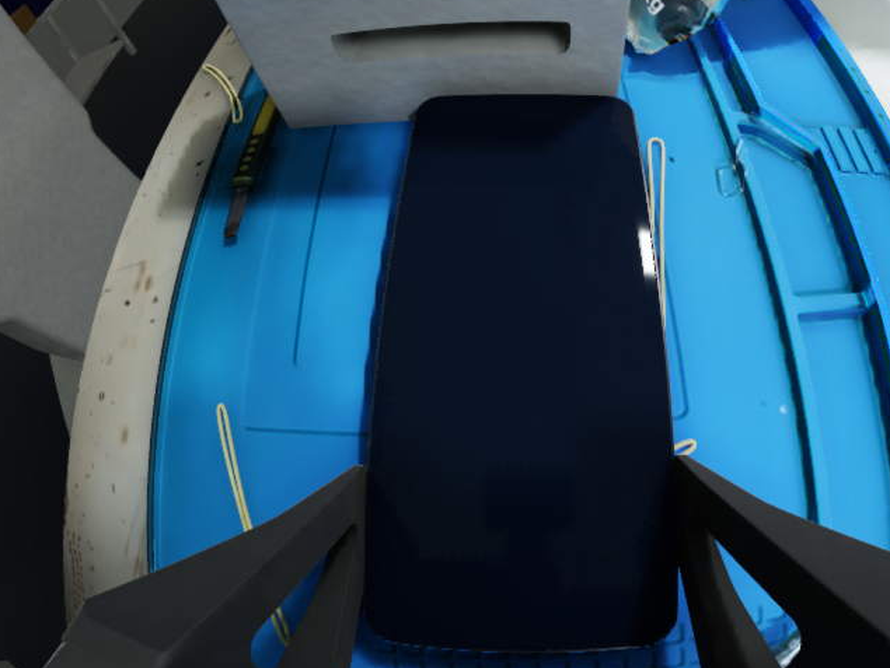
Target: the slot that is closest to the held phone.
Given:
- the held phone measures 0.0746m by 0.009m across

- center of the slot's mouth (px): (446,40)
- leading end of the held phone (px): (524,100)
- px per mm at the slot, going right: 3.1
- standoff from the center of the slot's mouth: 3 mm
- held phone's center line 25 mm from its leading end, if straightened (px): (519,155)
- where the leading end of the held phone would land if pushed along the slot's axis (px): (525,95)

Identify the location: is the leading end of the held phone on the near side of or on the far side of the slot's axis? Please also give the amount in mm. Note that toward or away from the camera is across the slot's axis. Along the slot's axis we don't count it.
20 mm to the far side

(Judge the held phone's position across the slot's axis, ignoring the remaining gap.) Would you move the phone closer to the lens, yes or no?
Yes

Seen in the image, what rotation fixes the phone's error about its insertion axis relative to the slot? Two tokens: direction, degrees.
anticlockwise 2

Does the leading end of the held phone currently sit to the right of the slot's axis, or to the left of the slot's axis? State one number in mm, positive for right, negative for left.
30

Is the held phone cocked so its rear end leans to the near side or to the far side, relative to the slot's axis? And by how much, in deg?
1° to the near side
